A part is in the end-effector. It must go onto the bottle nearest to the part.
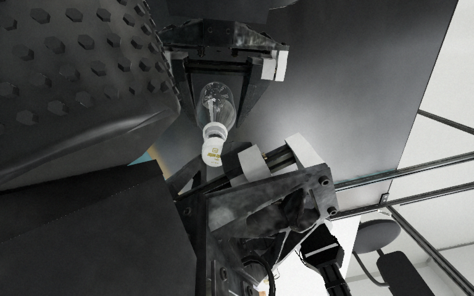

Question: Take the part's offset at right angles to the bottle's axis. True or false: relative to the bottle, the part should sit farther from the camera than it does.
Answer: False

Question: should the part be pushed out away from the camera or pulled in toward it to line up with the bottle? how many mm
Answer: pulled in toward the camera, 7.1 mm
